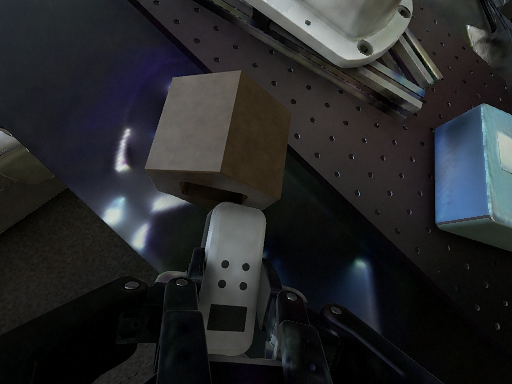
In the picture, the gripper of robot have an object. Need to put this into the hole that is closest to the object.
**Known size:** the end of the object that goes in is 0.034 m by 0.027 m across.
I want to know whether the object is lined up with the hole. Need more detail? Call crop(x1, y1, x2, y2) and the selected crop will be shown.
crop(110, 154, 340, 384)
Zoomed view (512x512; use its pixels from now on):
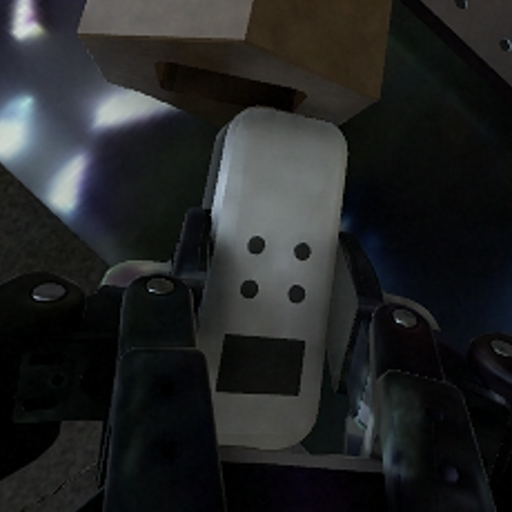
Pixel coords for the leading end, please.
[284, 119]
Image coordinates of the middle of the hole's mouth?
[230, 90]
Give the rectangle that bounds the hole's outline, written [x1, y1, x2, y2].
[152, 58, 311, 115]
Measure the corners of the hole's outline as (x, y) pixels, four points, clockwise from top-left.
[152, 58], [311, 92], [289, 115], [160, 89]
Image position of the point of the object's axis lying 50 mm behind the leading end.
[255, 303]
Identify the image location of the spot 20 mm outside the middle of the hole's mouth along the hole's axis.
[214, 165]
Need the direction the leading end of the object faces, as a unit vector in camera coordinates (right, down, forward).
[0.13, -0.94, 0.31]
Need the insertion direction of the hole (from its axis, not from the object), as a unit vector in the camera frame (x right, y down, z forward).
[0.15, -0.95, 0.28]
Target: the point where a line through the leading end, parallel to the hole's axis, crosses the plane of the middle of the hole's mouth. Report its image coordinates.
[285, 112]
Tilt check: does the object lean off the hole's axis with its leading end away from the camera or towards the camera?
Away
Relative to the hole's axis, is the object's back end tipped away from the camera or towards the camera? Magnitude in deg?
Towards, 2°
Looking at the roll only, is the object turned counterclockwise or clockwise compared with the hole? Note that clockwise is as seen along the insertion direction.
Clockwise
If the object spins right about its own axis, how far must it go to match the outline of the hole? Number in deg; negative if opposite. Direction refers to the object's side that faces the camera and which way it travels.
-8
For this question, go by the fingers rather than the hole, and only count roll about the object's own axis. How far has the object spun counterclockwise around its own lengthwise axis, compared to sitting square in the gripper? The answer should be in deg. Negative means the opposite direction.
-10
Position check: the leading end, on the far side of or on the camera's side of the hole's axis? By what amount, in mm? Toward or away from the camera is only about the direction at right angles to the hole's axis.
Can't tell exactly from this view: probably between 12.0 mm to the far side and 23.0 mm to the far side. A closer look or another angle would help.
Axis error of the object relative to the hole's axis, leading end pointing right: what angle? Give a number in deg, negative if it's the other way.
-1
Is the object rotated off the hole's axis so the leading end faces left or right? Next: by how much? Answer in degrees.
Left, 1°
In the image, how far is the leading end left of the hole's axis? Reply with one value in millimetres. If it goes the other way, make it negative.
-16.2
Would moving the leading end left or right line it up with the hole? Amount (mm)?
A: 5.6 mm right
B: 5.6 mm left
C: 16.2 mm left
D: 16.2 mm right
C
